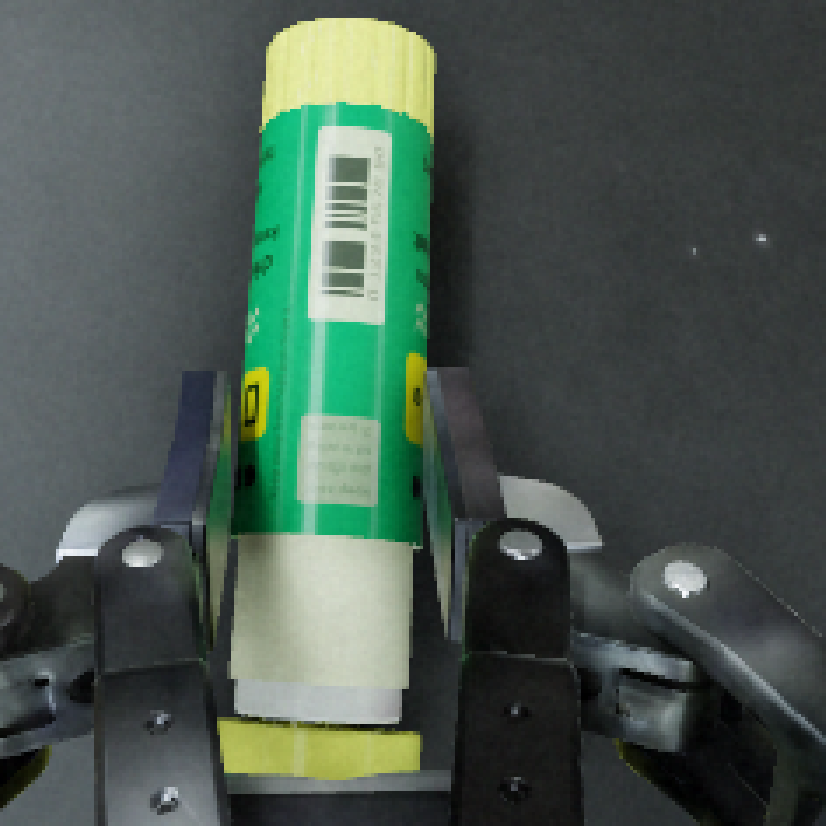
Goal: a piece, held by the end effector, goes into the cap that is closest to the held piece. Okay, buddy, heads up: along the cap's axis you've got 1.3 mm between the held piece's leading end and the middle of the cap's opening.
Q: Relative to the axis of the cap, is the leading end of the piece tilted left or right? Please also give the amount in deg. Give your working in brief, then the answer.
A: Leading end at (317, 717)
50 mm back along its center line: (334, 385)
If it were straight, that would be at (338, 387)
The difference has a component of 3.9 px left
At about 6.11 px/mm, that's 3.9 / 6.11 = 0.6 mm
Its back end leans asin(0.6 / 50) = 1° that way, so its leading end points right
Final answer: 1° right
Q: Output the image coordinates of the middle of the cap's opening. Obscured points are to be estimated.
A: (318, 726)
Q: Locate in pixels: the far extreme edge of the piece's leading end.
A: (317, 712)
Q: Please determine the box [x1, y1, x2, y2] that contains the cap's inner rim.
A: [227, 719, 408, 734]
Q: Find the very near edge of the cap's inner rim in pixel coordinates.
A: (318, 729)
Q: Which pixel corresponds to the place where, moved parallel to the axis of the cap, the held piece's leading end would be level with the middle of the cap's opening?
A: (316, 727)
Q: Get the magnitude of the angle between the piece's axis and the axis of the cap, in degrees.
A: 2
